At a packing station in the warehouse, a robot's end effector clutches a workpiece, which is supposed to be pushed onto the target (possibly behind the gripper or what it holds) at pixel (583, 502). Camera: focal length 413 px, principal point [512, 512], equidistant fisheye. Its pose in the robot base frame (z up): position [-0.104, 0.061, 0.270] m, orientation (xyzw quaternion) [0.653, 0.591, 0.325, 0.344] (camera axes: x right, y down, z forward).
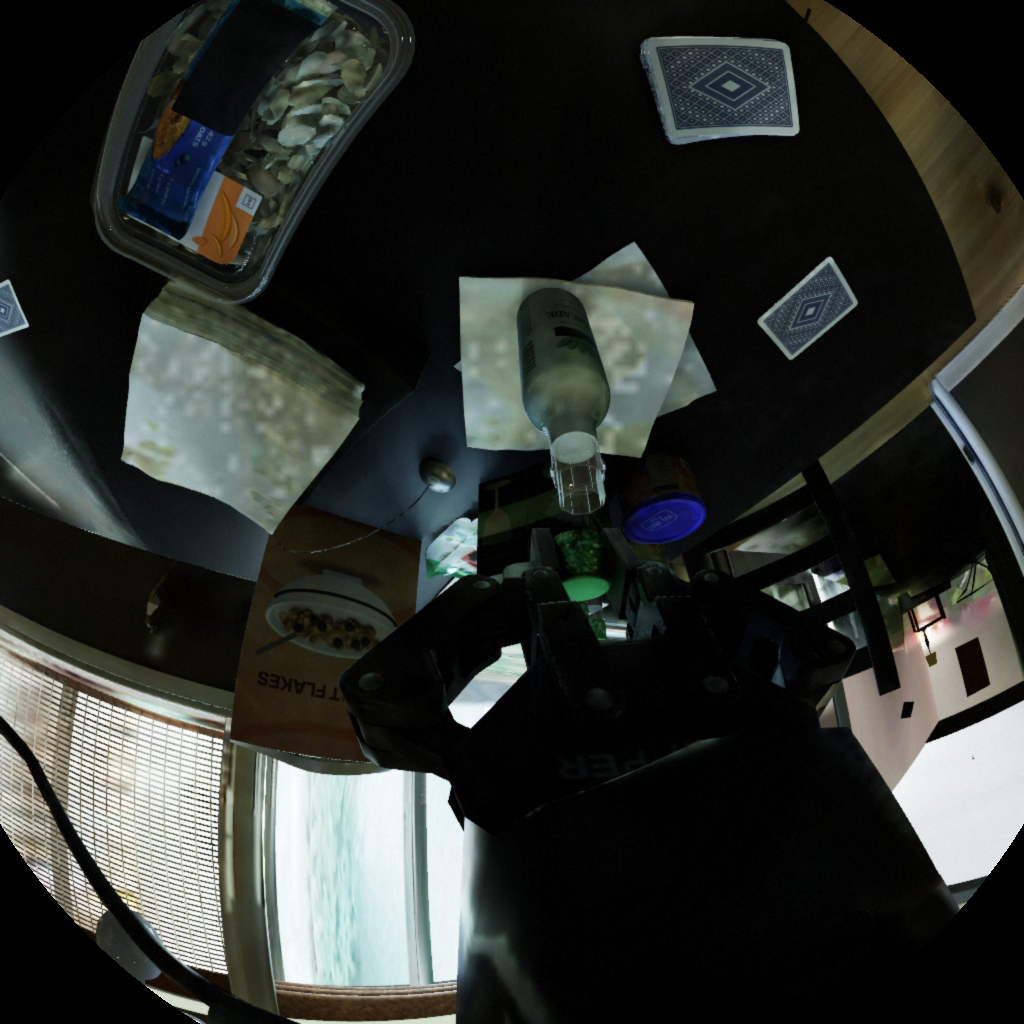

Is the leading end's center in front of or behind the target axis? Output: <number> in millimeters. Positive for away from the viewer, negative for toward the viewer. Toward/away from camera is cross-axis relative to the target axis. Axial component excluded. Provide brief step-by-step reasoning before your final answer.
Leading end at [575, 546], target at [583, 502]
Gap along the axis ≈ 20.8 mm
Pushed straight on, it lands at [570, 504]
Its miss has a component of 0.3 px away from the viewer
Scale that way ≈ 1.29 px/mm
Offset = 0.3 / 1.29 = 0.2 mm
So: 0.2
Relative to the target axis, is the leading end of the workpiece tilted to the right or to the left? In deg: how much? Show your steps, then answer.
Leading end at [575, 546]
10 mm back along its center line: [578, 567]
If it were straight, that would be at [577, 568]
The difference has a component of 0.8 px to the right
At about 2.52 px/mm, that's 0.8 / 2.52 = 0.3 mm
Its tail end leans asin(0.3 / 10) = 2° that way, so its leading end points to the left
So: Left, 2°
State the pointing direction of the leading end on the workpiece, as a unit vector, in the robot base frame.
[0.04, -0.03, -1.00]
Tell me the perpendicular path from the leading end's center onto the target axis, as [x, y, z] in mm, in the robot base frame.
[-0.8, 5.3, 0.0]
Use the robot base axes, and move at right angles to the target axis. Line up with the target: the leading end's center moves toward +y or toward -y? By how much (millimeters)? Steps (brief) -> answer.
Move to the right ≈ 5.4 mm, along [-0.11, 0.99, 0.00]
Move away from the viewer ≈ -0.2 mm, along [0.99, 0.11, 0.00]
y: 5.4 × 0.99 + -0.2 × 0.11 = 5.3 mm
So: +y, 5.3 mm
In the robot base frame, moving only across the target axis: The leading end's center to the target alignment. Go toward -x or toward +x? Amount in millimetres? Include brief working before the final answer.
Move to the right ≈ 5.4 mm, along [-0.11, 0.99, 0.00]
Move away from the viewer ≈ -0.2 mm, along [0.99, 0.11, 0.00]
x: 5.4 × -0.11 + -0.2 × 0.99 = -0.8 mm
So: -x, 0.8 mm
